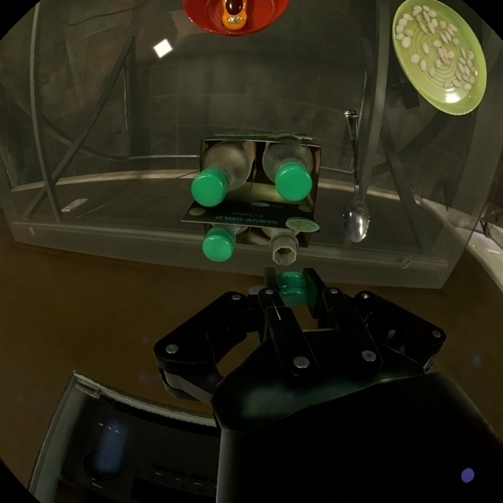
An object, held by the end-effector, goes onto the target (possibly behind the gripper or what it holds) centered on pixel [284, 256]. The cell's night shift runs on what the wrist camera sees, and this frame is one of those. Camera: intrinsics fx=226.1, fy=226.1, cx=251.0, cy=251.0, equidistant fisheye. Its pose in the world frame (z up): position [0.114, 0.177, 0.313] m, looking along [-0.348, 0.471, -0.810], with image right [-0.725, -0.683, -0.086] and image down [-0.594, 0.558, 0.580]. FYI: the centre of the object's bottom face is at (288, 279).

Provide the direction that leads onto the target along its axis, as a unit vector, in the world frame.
[0.00, 0.00, -1.00]
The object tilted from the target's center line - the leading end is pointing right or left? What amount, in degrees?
left, 2°
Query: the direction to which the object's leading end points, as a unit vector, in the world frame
[0.28, -0.18, -0.94]
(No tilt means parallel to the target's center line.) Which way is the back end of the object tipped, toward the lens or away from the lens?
Away from the lens
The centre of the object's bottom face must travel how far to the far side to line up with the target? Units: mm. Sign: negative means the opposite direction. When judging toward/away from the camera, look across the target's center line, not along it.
-4.8
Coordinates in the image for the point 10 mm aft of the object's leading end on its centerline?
(289, 291)
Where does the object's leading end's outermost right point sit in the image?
(305, 278)
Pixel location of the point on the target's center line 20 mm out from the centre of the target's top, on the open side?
(285, 272)
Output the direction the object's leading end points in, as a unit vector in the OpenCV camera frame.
[0.00, -0.81, 0.58]
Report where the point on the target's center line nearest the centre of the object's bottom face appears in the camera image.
(285, 275)
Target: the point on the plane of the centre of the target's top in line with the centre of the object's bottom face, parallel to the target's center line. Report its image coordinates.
(287, 260)
